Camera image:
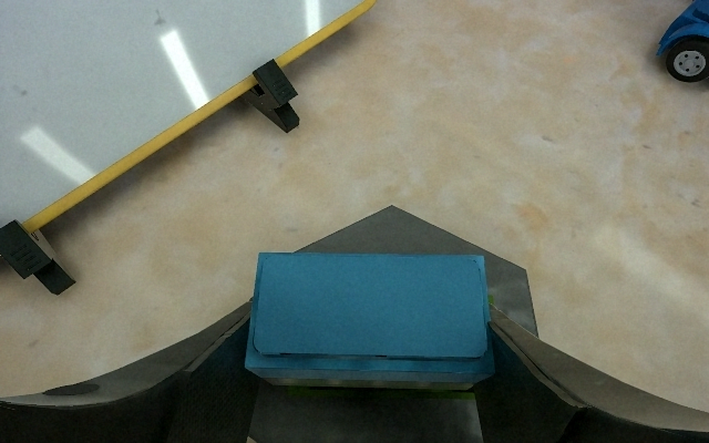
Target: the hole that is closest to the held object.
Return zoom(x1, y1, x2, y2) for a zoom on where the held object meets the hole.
zoom(90, 3, 530, 443)
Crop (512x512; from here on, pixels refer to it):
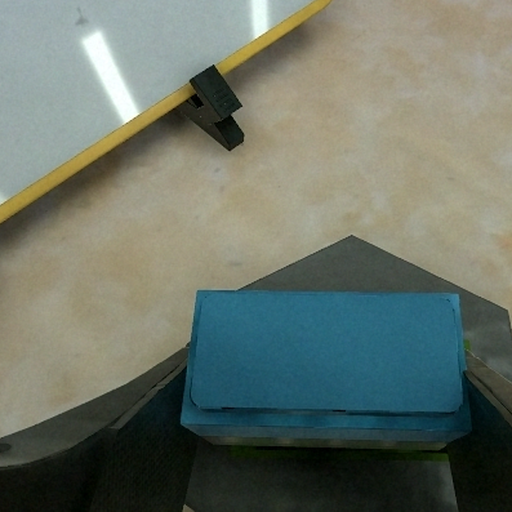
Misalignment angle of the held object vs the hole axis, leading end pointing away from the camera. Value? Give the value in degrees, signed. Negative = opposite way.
5.2
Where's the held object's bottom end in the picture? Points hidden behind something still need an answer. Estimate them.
[325, 390]
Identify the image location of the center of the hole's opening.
[356, 395]
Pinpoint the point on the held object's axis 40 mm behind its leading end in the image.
[325, 353]
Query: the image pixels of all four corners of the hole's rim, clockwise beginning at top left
[253, 343], [456, 345], [470, 453], [245, 449]
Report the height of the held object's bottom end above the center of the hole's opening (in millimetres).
4.9 mm
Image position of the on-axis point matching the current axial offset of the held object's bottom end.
[356, 390]
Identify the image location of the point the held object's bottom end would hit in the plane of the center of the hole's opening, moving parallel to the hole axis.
[325, 395]
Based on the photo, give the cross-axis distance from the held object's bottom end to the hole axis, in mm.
9.2 mm
